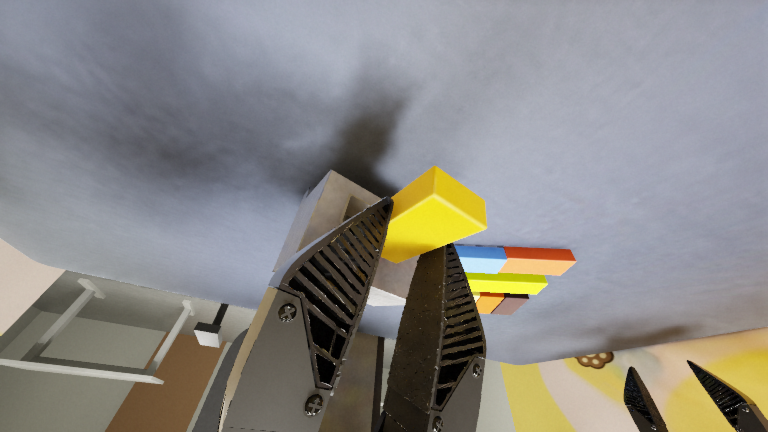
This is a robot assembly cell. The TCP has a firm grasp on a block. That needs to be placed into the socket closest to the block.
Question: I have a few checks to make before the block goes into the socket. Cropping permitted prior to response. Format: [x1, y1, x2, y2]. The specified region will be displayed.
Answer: [250, 110, 490, 350]
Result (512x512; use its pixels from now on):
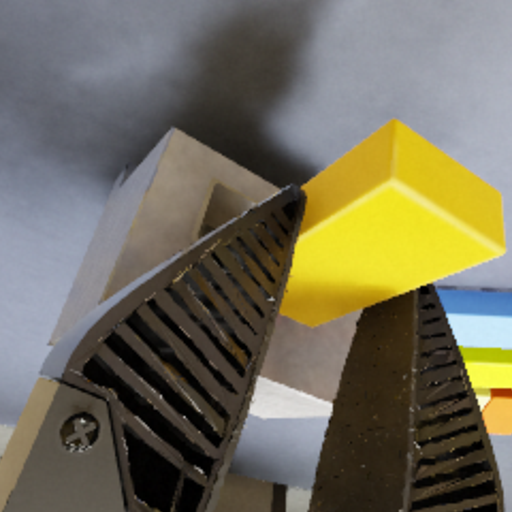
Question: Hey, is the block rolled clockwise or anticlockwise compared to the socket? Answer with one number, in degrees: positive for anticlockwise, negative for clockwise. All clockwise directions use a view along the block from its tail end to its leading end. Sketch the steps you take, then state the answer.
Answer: Across its leading end, its midline runs from (224, 261) to (316, 304)
Matched to the socket, that would run from (224, 261) to (316, 304)
So it's rolled about 0°
Answer: 0
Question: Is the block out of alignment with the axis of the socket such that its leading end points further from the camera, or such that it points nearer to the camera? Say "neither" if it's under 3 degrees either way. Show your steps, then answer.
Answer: If it were straight, the block would be seen about 36° from end-on
It's seen about 38° from end-on
Its tail end leans 38 - 36 = 2° further from the camera, so its leading end points nearer to the camera
Answer: neither
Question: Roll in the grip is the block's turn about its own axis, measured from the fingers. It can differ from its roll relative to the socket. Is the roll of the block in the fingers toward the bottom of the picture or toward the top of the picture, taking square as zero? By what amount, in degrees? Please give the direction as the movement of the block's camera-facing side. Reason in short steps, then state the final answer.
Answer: Across its leading end, its midline runs from (224, 261) to (316, 304)
Square in the fingers, that would run from (224, 260) to (315, 305)
So it's rolled about 1° toward the bottom of the picture
Answer: 1 degree down
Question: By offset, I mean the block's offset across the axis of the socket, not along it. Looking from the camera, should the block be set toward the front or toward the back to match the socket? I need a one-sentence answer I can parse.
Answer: It should be set toward the back.
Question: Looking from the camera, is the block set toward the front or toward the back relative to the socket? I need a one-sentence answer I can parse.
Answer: It is set toward the front.
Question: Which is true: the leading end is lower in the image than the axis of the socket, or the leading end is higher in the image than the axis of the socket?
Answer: lower
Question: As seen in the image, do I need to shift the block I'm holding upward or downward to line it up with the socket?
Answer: upward
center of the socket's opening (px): (255, 235)
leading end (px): (272, 284)
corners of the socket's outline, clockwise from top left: (215, 181), (306, 231), (294, 287), (196, 238)
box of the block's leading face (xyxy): [217, 237, 319, 329]
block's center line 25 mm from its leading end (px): (333, 250)
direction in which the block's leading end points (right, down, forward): [-0.56, 0.38, 0.74]
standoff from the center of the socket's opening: 13.2 mm
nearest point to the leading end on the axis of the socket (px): (281, 220)
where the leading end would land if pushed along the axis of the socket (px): (246, 294)
